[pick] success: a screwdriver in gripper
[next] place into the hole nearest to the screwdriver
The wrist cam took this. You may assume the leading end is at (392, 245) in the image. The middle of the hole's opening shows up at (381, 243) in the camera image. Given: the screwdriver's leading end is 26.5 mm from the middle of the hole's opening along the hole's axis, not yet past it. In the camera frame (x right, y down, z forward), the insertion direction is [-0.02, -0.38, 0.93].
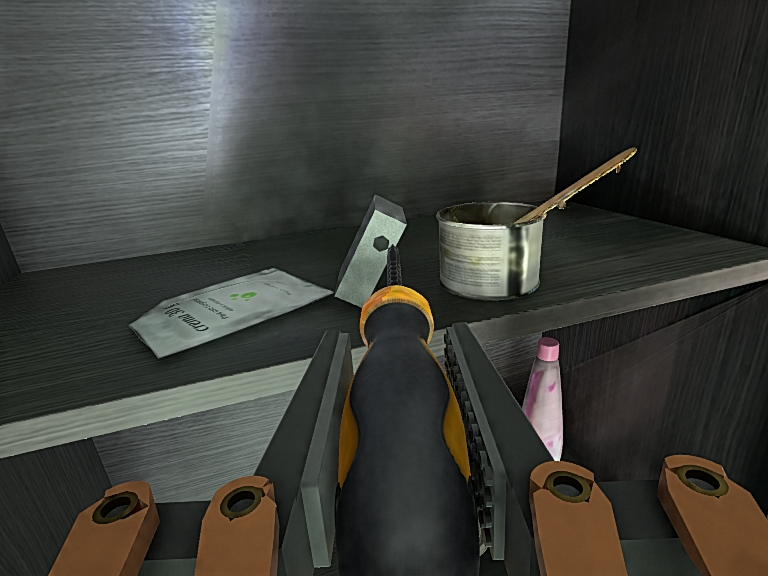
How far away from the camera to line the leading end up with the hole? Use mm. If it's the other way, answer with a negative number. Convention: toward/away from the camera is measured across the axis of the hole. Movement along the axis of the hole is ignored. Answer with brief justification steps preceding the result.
Leading end at (392, 245), hole at (381, 243)
Gap along the axis ≈ 26.5 mm
Pushed straight in, it lands at (390, 232)
Its miss has a component of 10.1 px towards the camera
Scale that way ≈ 1.68 px/mm
Offset = 10.1 / 1.68 = 6.0 mm
=> 6.0

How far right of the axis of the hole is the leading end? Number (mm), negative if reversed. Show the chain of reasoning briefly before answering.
Leading end at (392, 245), hole at (381, 243)
Gap along the axis ≈ 26.5 mm
Pushed straight in, it lands at (390, 232)
Its miss has a component of 10.6 px right
Scale that way ≈ 1.73 px/mm
Offset = 10.6 / 1.73 = 6.1 mm
=> 6.1

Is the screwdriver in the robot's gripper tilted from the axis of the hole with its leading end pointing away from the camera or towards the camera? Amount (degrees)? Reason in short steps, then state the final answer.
Leading end at (392, 245)
50 mm back along its center line: (394, 290)
If it were straight, that would be at (397, 281)
The difference has a component of 9.3 px away from the camera
At about 2.27 px/mm, that's 9.3 / 2.27 = 4.1 mm
Its back end leans asin(4.1 / 50) = 5° that way, so its leading end points towards the camera
=> 5° towards

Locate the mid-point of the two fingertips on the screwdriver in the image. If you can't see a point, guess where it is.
(398, 359)

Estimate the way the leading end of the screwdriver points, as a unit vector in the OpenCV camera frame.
[0.00, -0.46, 0.89]

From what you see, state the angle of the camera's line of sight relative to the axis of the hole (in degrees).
16

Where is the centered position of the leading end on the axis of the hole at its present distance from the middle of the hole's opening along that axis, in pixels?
(381, 257)
